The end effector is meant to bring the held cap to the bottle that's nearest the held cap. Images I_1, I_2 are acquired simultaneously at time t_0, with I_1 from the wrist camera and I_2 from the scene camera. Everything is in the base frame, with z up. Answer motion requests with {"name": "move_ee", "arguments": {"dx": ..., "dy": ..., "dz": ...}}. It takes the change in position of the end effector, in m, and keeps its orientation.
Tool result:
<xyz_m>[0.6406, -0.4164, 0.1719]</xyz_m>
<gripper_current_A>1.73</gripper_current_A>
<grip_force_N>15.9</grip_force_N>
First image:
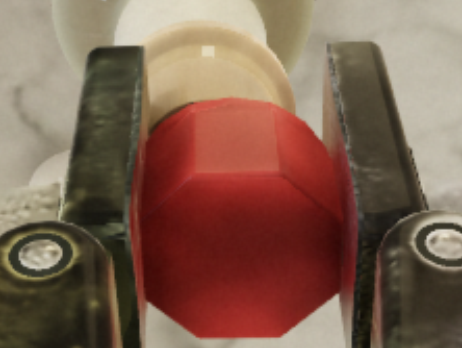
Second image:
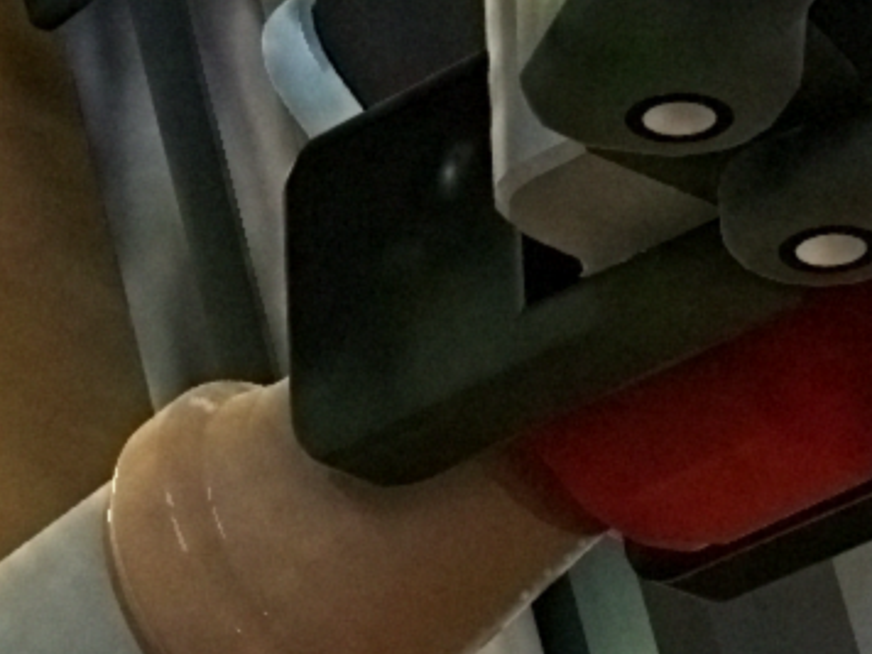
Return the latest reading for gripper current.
1.73 A
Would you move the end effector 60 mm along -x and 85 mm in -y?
{"name": "move_ee", "arguments": {"dx": -0.0600, "dy": -0.0850, "dz": 0.0000}}
